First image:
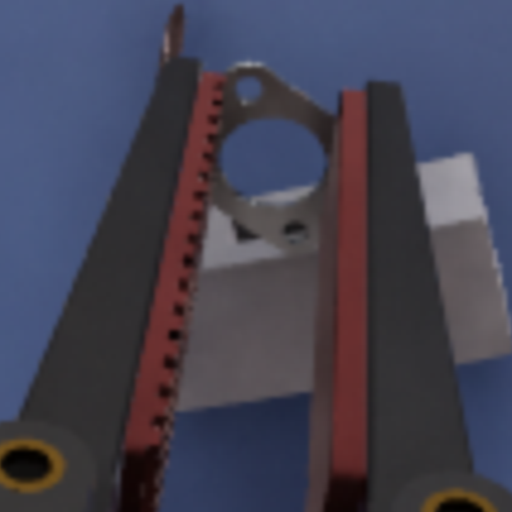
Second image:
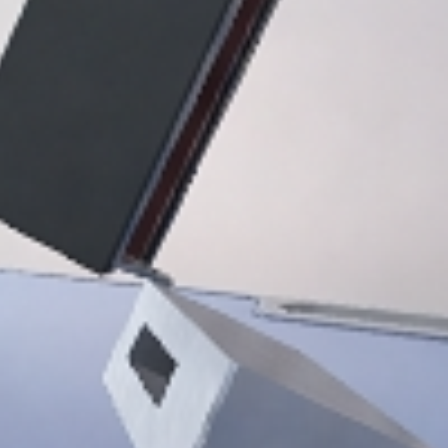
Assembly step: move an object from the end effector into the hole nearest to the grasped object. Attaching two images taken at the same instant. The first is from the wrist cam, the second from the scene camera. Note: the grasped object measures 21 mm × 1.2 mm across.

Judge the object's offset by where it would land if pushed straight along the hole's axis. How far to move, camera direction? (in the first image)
10.4 mm away from the camera.
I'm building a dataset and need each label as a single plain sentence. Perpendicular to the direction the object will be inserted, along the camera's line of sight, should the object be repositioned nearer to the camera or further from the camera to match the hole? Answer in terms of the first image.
It should be repositioned further from the camera.
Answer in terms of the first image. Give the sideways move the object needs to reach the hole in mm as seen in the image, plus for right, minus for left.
+3.4 mm
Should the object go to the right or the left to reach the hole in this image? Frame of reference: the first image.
The right
